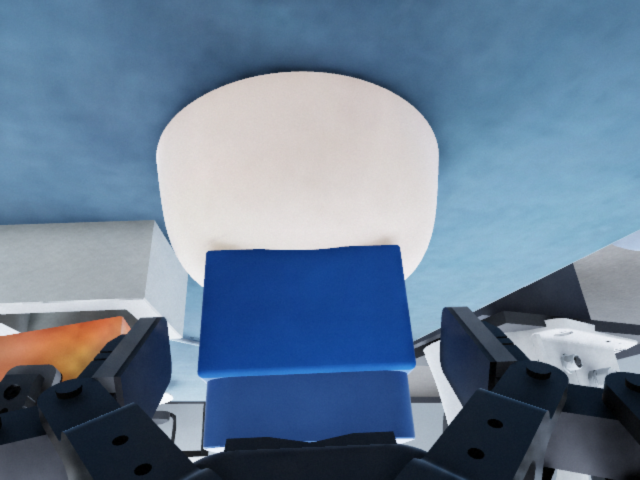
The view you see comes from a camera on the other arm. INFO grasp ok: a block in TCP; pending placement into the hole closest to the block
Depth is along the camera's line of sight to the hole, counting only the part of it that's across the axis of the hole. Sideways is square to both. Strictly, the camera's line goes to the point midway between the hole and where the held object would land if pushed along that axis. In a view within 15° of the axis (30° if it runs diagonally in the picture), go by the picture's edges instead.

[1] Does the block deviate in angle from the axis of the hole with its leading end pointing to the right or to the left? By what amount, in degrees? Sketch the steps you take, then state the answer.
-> Leading end at [69, 341]
10 mm back along its center line: [66, 360]
If it were straight, that would be at [65, 361]
The difference has a component of 0.5 px to the right
At about 2.27 px/mm, that's 0.5 / 2.27 = 0.2 mm
Its tail end leans asin(0.2 / 10) = 1° that way, so its leading end points to the left
So: 1 deg left
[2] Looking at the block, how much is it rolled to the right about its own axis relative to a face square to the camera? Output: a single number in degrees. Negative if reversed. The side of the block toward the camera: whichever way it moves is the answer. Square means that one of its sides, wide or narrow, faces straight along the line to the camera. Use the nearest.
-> -27
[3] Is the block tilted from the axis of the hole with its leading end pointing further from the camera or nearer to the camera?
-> Further
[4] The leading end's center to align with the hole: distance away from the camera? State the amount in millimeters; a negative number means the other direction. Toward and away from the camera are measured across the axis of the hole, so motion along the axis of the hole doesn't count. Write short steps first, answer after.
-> Leading end at [69, 341], hole at [72, 322]
Gap along the axis ≈ 9.7 mm
Pushed straight in, it lands at [73, 323]
Its miss has a component of 0.3 px further from the camera
Scale that way ≈ 0.55 px/mm
Offset = 0.3 / 0.55 = 0.5 mm
So: -0.5
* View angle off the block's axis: 61 deg
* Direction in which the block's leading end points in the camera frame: [-0.19, -0.76, 0.63]
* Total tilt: 15 deg
